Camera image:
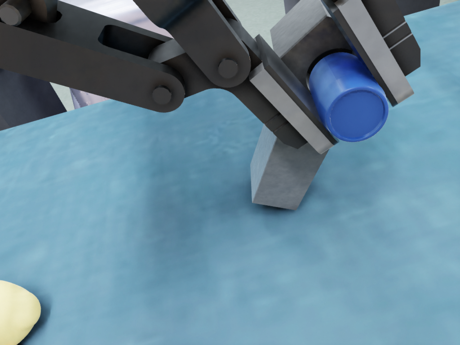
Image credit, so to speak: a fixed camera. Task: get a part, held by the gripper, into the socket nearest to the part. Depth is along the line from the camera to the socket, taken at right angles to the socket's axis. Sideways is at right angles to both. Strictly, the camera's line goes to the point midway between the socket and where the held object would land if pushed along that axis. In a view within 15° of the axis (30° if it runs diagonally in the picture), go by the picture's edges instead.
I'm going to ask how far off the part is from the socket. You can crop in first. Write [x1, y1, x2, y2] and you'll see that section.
[240, 0, 420, 180]
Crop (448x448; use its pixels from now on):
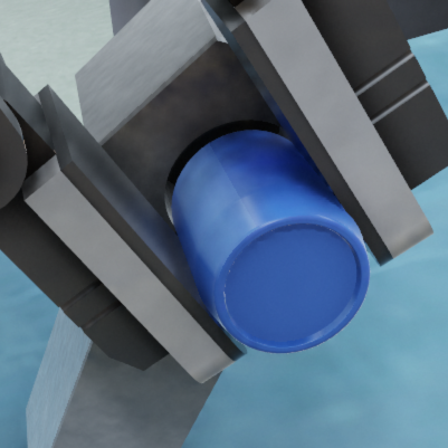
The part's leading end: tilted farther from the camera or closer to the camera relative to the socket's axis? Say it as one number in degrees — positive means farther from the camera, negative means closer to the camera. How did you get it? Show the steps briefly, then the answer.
Leading end at [242, 199]
20 mm back along its center line: [274, 256]
If it were straight, that would be at [274, 280]
The difference has a component of 21.1 px closer to the camera
At about 6.74 px/mm, that's 21.1 / 6.74 = 3.1 mm
Its rear end leans asin(3.1 / 20) = 9° that way, so its leading end points farther from the camera
Answer: 9
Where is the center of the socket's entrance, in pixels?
[236, 187]
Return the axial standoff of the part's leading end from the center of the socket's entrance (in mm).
4.0 mm
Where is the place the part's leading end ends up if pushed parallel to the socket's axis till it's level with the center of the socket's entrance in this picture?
[236, 185]
